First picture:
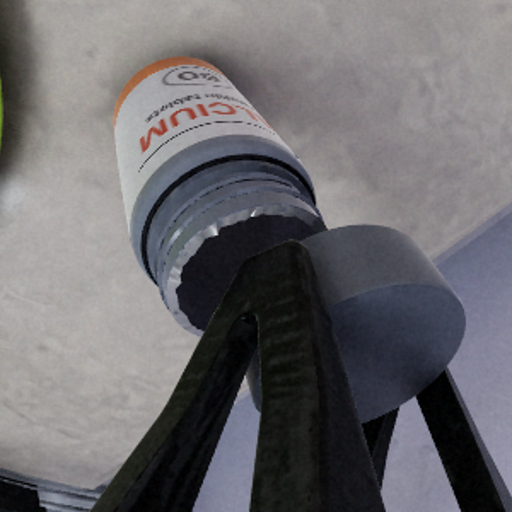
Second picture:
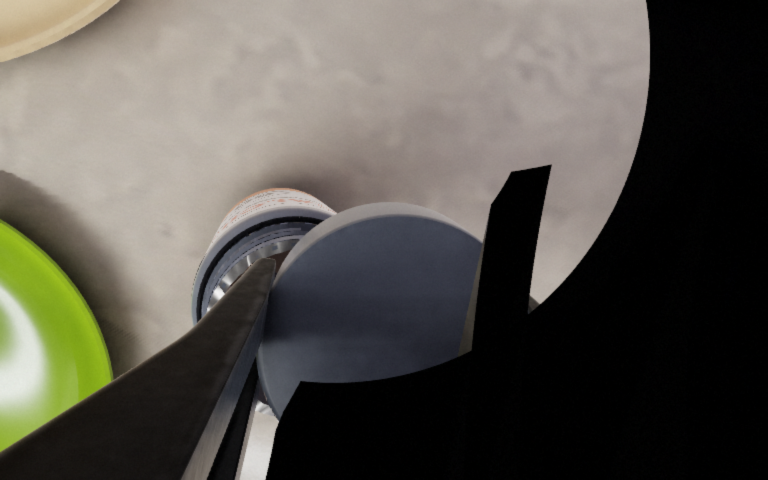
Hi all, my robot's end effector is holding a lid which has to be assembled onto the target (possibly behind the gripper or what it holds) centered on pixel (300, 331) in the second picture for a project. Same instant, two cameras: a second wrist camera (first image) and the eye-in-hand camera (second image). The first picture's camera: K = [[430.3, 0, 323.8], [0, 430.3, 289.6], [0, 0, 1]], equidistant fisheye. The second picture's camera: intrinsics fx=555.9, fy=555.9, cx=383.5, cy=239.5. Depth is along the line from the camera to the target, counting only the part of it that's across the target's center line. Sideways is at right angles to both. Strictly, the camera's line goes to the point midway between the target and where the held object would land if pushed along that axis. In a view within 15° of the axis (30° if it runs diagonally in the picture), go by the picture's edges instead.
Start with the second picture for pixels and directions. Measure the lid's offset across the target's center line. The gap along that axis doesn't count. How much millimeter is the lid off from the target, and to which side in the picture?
17.4 mm to the right
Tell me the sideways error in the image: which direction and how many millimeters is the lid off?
Right, 17.4 mm
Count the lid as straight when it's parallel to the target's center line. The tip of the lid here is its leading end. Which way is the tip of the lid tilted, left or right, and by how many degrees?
Right, 7.5 degrees
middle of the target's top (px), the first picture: (254, 281)
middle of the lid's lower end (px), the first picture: (337, 312)
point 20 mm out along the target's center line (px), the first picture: (289, 348)
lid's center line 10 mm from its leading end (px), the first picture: (353, 343)
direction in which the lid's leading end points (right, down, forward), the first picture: [-0.33, -0.66, 0.68]
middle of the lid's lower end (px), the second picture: (387, 320)
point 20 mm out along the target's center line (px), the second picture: (308, 364)
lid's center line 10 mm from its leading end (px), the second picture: (392, 337)
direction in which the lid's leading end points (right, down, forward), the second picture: [-0.09, -0.17, 0.98]
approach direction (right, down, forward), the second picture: [-0.22, -0.15, 0.96]
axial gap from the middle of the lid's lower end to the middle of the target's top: 10.4 mm
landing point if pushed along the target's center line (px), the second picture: (377, 307)
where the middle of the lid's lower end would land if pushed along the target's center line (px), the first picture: (318, 282)
